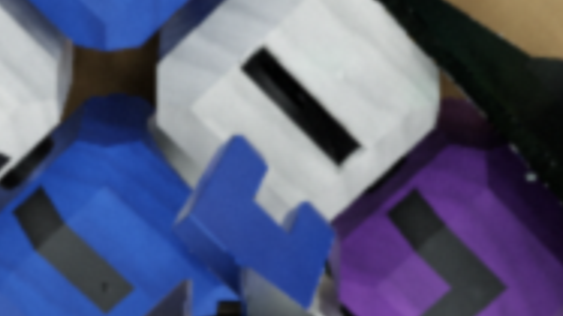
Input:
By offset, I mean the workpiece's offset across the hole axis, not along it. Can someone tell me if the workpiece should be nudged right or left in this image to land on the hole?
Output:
It should be nudged right.
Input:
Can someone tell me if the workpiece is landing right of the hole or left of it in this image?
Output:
It's landing left of it.
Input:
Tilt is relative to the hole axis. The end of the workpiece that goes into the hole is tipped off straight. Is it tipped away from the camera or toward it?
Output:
toward
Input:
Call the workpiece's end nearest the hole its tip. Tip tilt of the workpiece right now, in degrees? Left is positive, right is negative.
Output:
-16°
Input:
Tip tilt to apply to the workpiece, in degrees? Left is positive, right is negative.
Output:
+16°
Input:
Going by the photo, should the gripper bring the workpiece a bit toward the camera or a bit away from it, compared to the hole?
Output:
A bit toward the camera, 5.2 mm.
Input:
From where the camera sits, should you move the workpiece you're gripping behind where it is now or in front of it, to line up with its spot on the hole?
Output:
In front
